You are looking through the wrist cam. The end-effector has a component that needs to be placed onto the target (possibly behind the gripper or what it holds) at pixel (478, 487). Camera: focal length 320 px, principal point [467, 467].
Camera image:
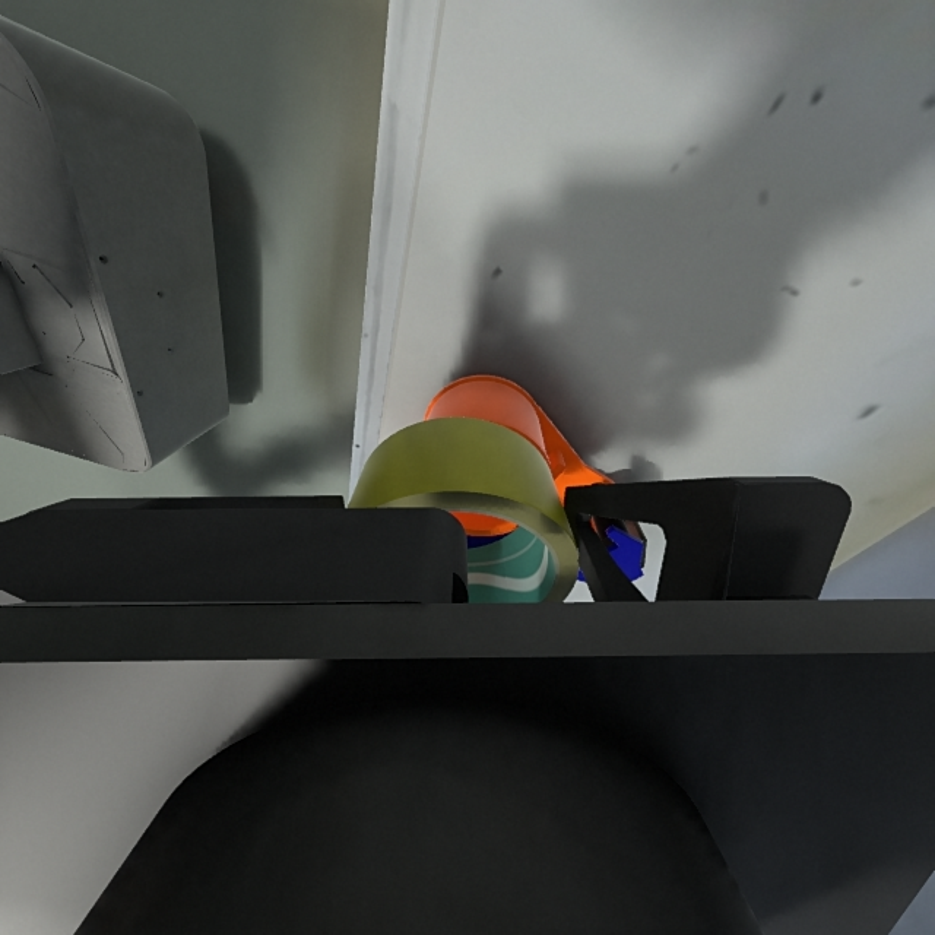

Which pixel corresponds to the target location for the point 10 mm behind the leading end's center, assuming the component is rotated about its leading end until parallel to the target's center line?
[454, 514]
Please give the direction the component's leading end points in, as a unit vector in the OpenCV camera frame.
[-0.01, -0.61, 0.79]
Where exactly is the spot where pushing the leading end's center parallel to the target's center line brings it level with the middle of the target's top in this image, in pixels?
[458, 491]
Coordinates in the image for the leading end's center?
[457, 500]
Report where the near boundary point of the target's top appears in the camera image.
[487, 422]
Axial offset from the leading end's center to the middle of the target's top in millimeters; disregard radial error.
7 mm
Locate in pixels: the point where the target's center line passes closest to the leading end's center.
[477, 497]
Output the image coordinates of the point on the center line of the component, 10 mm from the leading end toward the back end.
[456, 515]
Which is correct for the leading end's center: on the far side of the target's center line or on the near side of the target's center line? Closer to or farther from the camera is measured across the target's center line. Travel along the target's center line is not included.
far side
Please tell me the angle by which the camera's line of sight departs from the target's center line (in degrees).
39 deg
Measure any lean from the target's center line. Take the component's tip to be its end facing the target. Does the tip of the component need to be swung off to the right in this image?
Yes.
